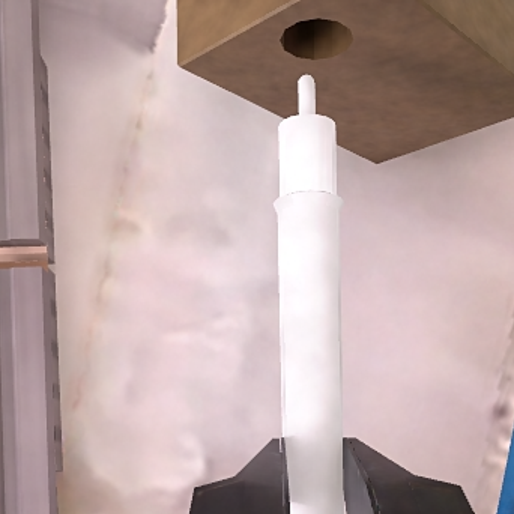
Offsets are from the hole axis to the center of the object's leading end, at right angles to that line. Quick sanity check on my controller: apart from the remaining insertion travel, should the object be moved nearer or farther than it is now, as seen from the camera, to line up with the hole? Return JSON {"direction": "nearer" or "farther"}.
{"direction": "farther"}
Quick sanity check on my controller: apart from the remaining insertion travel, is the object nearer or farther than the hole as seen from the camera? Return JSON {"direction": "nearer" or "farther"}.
{"direction": "nearer"}
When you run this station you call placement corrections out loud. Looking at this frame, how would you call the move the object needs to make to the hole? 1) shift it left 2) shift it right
2
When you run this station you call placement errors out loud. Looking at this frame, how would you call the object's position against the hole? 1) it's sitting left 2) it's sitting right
1
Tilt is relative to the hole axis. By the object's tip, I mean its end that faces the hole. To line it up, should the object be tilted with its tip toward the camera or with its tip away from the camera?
Tilt it 1.6° with its tip away from the camera.
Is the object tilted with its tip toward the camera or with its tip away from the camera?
It's tilted 1.6° with its tip toward the camera.
